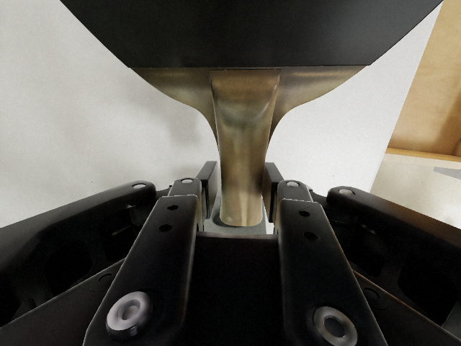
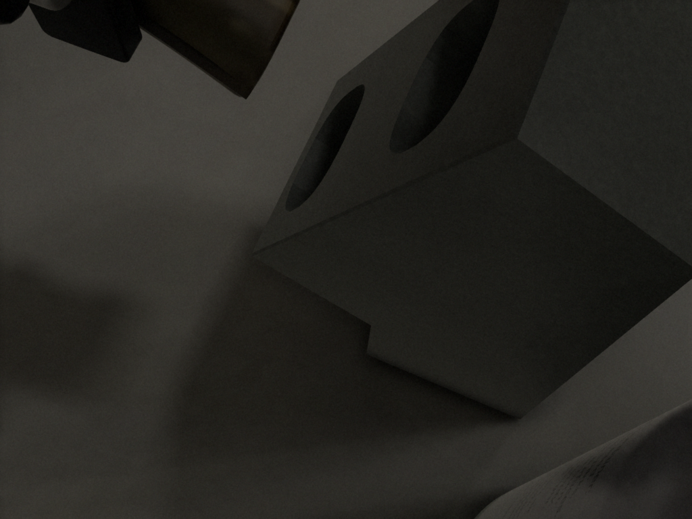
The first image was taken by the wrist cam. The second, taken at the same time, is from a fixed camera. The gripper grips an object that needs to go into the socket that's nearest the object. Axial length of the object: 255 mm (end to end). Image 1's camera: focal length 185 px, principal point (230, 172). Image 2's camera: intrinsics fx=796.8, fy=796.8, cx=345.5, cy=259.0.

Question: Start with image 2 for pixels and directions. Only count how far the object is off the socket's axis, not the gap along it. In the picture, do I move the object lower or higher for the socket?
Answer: Move it lower in the picture.
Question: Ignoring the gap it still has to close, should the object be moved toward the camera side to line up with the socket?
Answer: No
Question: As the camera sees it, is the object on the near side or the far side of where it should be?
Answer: the near side
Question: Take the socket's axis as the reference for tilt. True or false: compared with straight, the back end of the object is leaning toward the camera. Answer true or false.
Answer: false
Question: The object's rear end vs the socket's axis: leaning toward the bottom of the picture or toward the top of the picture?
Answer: Down
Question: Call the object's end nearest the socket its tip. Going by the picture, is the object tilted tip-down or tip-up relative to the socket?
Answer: tip-up
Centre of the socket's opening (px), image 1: (231, 214)
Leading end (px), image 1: (240, 215)
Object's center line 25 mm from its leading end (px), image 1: (241, 193)
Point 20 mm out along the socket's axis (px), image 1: (231, 201)
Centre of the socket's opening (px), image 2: (324, 147)
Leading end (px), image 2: (278, 40)
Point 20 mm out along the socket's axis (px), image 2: (259, 104)
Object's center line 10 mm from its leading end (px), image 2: (240, 17)
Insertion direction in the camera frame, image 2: [0.81, 0.49, 0.33]
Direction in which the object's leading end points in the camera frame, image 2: [0.85, 0.46, 0.26]
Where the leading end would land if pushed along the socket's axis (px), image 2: (366, 101)
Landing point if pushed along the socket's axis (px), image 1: (239, 231)
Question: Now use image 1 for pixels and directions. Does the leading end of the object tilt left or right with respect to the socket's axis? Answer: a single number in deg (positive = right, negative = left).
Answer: 1.3
